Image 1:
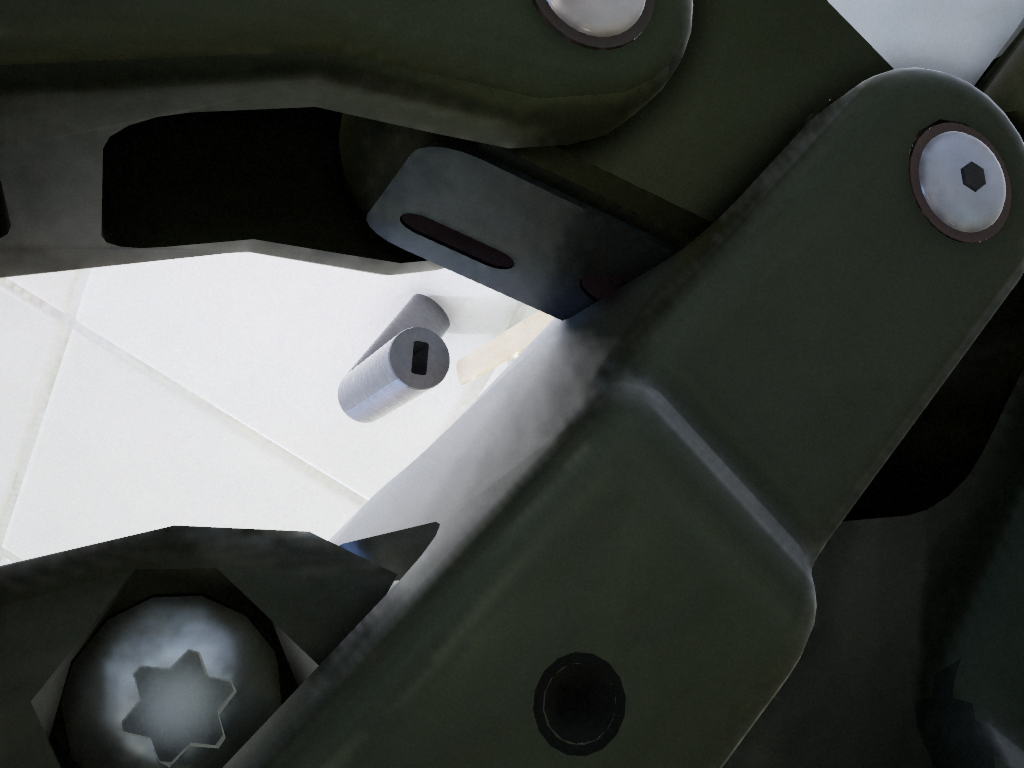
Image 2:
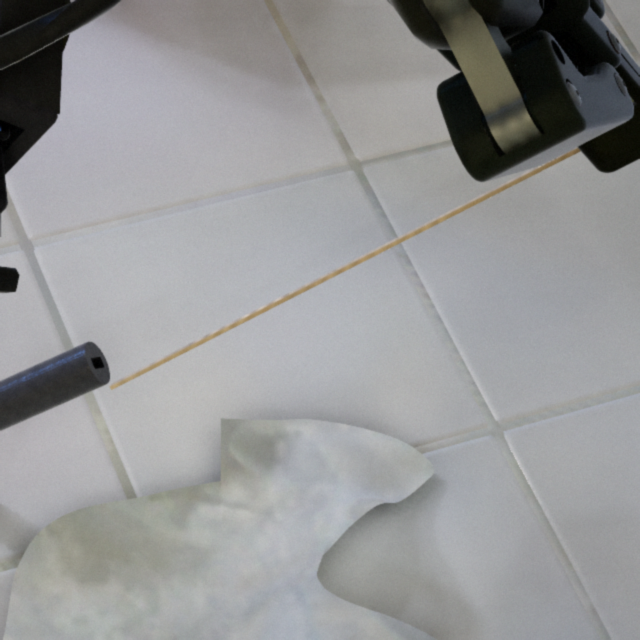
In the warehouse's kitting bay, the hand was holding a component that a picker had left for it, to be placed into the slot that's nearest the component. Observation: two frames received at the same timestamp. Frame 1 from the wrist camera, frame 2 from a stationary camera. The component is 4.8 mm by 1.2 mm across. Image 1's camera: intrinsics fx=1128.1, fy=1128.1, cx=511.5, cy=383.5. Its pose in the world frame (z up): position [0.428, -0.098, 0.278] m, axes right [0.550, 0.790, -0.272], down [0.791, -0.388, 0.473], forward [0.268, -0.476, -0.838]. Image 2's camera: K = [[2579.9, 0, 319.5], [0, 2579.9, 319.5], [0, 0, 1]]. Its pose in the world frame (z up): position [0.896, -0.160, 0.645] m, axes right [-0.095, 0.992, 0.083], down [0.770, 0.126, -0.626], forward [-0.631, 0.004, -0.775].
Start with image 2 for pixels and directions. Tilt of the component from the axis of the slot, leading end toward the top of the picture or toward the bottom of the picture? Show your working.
Leading end at [112, 386]
50 mm back along its center line: [268, 306]
If it were straight, that would be at [274, 315]
The difference has a component of 10.0 px toward the top of the picture
At about 3.83 px/mm, that's 10.0 / 3.83 = 2.6 mm
Its tail end leans asin(2.6 / 50) = 3° that way, so its leading end points toward the bottom of the picture
So: Down
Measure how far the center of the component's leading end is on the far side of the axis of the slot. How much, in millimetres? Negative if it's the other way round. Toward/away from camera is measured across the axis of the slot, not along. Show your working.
Image 2: leading end at [112, 386], slot at [97, 362]
Image 1: leading end at [460, 373], slot at [420, 358]
Let g be the gap along the axis, d the offset away from image 2's camera, and s the offset downward in image 2
s ≈ 7.4 mm
In image 2 it looks 1.1 mm out along the axis: 0.92 g + 0.39 d = 1.1
In image 1 it looks 6.8 mm across the axis (down is positive): -0.81 d + 0.59 s = 6.8
Solving: g = 2.5 mm, d = -3.0 mm
So: -3.0
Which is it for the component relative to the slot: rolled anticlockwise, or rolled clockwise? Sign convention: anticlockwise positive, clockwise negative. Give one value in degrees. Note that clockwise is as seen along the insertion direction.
+13
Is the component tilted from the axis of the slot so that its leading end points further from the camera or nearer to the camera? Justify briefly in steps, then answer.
If it were straight, the component would be seen about 67° from end-on
It's seen about 65° from end-on
Its tail end leans 67 - 65 = 2° nearer to the camera, so its leading end points further from the camera
So: Further
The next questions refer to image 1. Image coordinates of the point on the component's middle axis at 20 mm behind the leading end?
[494, 353]
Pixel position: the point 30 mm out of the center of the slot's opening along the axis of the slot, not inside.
[476, 319]
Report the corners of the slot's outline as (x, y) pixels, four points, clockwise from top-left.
[414, 340], [429, 342], [426, 375], [410, 373]
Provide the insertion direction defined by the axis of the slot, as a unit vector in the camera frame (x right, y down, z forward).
[-0.39, 0.20, 0.90]
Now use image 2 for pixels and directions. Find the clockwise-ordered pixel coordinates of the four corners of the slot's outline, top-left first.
[90, 358], [100, 356], [104, 367], [94, 369]
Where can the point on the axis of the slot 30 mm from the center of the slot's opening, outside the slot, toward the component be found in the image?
[193, 320]
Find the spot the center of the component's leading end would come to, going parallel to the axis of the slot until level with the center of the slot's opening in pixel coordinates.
[104, 389]
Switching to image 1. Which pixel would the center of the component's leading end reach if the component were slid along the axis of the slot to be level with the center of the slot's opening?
[455, 375]
